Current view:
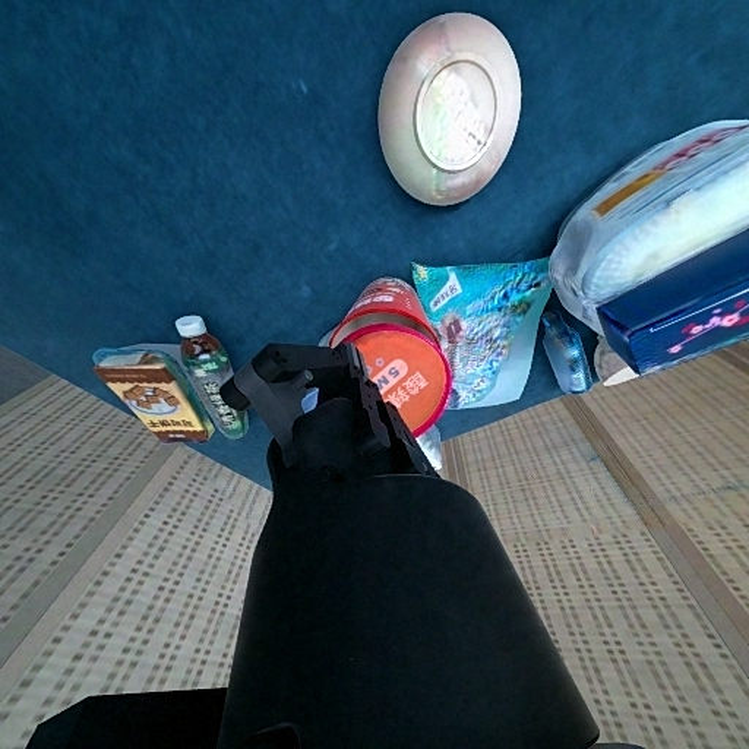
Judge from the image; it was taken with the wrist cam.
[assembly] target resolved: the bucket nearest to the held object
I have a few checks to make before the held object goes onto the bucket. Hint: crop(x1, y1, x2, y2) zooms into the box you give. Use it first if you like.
crop(270, 250, 490, 470)
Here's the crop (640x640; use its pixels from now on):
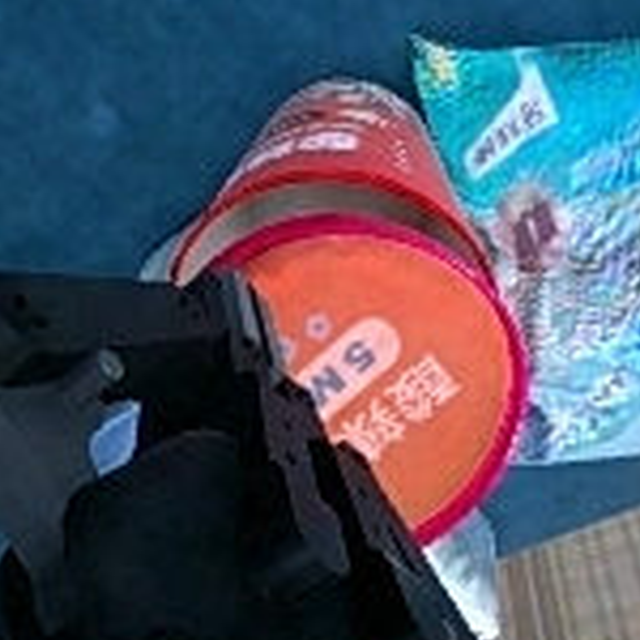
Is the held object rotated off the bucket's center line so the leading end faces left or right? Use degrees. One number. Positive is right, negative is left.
-19
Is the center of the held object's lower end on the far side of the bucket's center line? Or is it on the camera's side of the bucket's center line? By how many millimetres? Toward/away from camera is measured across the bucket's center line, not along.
8 mm to the far side
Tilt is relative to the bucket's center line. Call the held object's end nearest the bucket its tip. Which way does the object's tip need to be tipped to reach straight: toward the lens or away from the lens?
Toward the lens, by 11°.
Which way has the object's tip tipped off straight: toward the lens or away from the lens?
Away from the lens, by 11°.
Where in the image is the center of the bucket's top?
[329, 332]
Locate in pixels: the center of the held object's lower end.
[334, 397]
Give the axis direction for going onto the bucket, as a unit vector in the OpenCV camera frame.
[0.08, -0.62, 0.78]
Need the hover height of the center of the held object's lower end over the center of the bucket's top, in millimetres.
23
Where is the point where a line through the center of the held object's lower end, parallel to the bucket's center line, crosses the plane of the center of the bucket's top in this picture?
[337, 351]
